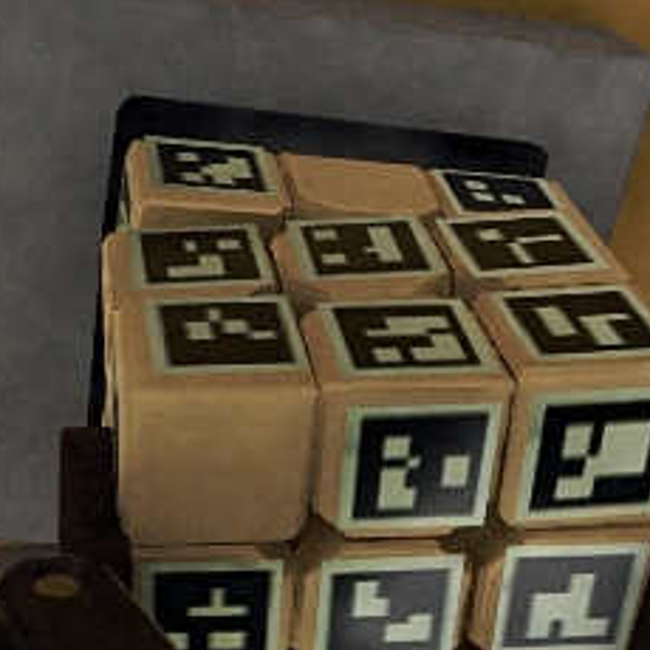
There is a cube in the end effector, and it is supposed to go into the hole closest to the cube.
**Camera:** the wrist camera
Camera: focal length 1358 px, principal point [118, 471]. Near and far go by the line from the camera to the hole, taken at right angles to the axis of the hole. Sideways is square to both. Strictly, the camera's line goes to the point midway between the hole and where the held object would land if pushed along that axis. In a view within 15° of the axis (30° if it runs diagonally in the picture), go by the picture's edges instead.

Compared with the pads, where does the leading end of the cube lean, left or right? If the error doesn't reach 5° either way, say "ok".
ok
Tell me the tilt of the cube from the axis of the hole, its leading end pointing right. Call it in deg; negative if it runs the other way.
3
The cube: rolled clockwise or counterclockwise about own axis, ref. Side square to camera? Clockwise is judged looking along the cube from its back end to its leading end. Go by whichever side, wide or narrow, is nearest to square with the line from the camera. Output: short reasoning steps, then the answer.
Across its leading end, its midline runs from [105, 327] to [508, 364]
Square to the camera, that would run from [112, 398] to [514, 291]
So it's rolled about 23° clockwise
=> Clockwise
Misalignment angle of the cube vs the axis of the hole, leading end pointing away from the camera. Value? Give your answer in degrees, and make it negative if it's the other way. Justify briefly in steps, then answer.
Leading end at [309, 346]
50 mm back along its center line: [367, 575]
If it were straight, that would be at [380, 533]
The difference has a component of 37.1 px farther from the camera
At about 7.7 px/mm, that's 37.1 / 7.7 = 4.8 mm
Its back end leans asin(4.8 / 50) = 6° that way, so its leading end points closer to the camera
=> -6
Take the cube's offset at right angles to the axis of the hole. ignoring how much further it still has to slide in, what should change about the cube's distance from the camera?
make it farther
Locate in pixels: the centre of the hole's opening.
[299, 324]
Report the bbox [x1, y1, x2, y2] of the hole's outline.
[70, 92, 557, 520]
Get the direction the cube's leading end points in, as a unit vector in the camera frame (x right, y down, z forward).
[-0.01, -0.58, 0.82]
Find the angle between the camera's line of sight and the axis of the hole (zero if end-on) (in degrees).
24
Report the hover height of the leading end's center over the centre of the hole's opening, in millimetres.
9.9
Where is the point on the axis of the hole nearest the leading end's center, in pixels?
[310, 352]
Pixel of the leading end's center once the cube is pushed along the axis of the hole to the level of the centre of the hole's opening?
[298, 318]
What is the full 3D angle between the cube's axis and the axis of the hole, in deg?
6
